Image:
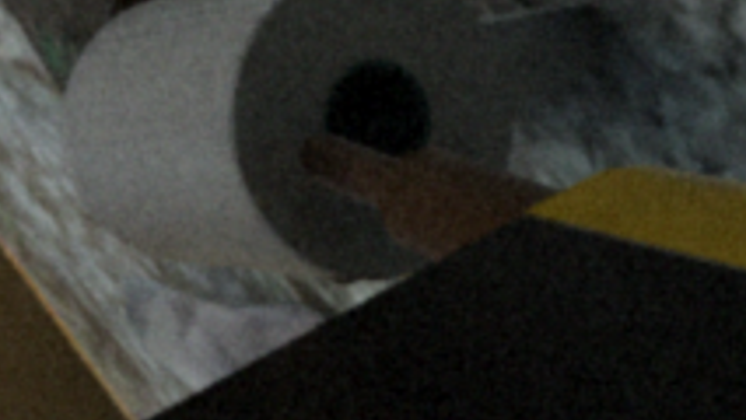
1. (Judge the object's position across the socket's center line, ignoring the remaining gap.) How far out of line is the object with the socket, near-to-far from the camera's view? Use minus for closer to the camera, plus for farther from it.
-10 mm
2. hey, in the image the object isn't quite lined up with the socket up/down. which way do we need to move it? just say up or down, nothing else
up
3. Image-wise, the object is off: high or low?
Low
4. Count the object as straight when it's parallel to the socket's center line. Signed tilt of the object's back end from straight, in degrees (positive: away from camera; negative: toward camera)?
-3.2°
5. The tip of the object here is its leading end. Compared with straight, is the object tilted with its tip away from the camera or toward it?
It's tilted with its tip away from the camera.
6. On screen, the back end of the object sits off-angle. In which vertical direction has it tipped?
Down
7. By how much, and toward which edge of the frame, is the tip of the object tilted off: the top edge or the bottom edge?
8.7° toward the top edge
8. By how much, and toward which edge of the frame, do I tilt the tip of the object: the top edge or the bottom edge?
8.7° toward the bottom edge
